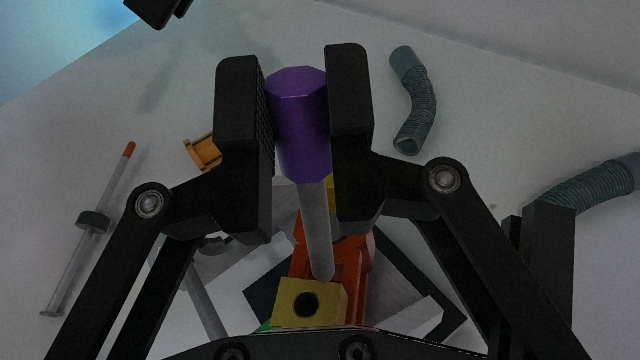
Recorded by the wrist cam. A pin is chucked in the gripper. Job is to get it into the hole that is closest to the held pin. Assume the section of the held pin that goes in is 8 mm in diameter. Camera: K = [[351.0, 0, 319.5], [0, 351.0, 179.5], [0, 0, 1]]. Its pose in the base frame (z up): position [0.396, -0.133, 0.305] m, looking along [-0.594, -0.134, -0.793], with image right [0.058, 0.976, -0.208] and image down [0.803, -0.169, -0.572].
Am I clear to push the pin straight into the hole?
Not yet. Tilt the pin's upper end 7° left and 11° down in the image, pivoting on its lower end. Shift the pin 8.2 mm left and 7.1 mm down in the image. Then guide it straight in.

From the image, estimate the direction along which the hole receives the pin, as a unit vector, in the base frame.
[0.00, 0.00, -1.00]

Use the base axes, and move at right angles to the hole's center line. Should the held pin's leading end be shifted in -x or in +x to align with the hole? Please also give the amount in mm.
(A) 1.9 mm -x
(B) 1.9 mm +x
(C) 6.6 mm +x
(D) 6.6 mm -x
C

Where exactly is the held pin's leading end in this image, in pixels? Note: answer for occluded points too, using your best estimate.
(324, 276)

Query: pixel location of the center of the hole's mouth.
(306, 304)

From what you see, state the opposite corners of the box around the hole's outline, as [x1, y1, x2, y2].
[294, 292, 317, 317]

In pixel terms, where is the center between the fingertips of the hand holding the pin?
(296, 82)

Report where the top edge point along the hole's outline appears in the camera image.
(306, 291)

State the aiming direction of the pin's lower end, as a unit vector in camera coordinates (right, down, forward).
[0.09, 0.72, 0.68]

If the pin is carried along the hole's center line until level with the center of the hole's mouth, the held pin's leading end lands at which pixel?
(327, 283)
